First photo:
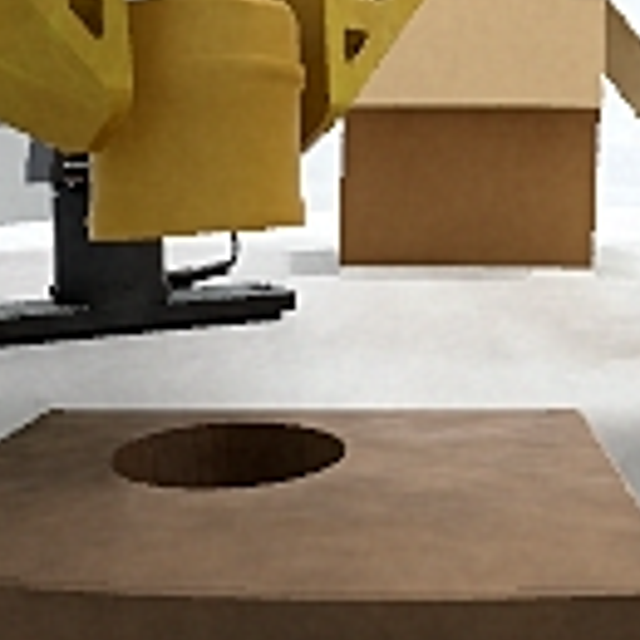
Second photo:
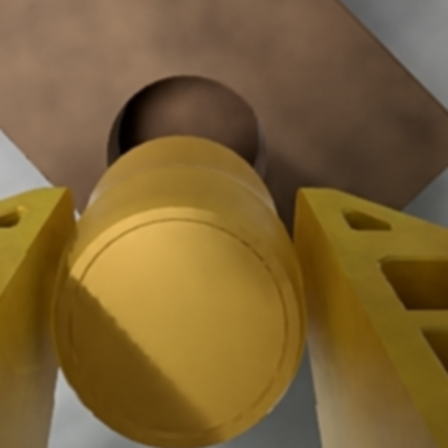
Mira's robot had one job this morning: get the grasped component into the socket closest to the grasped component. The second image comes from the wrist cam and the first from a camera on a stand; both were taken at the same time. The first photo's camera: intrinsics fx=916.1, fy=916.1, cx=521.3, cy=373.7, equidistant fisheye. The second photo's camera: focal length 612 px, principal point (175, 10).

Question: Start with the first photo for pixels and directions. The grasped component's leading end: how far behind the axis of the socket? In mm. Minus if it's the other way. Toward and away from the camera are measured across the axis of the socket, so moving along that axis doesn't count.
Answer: 5
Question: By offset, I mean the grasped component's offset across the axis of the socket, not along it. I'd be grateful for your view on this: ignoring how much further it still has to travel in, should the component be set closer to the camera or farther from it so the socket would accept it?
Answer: closer
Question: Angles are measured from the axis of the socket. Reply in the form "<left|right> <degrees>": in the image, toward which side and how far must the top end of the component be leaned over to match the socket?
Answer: right 2
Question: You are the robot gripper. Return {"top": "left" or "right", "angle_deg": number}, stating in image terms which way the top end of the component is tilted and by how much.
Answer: {"top": "left", "angle_deg": 2}
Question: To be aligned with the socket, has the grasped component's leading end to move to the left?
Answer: No
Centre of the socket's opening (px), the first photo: (227, 451)
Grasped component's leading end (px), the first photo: (197, 231)
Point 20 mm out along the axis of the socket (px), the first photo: (220, 322)
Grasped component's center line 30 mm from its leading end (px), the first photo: (193, 37)
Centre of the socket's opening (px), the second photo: (186, 155)
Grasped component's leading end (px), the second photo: (181, 230)
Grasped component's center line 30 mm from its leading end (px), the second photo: (178, 313)
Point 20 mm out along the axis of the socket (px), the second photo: (184, 176)
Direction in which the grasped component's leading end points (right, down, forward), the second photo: [0.02, 0.01, 1.00]
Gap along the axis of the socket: 33 mm
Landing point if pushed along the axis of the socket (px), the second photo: (185, 182)
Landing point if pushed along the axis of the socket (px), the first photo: (206, 443)
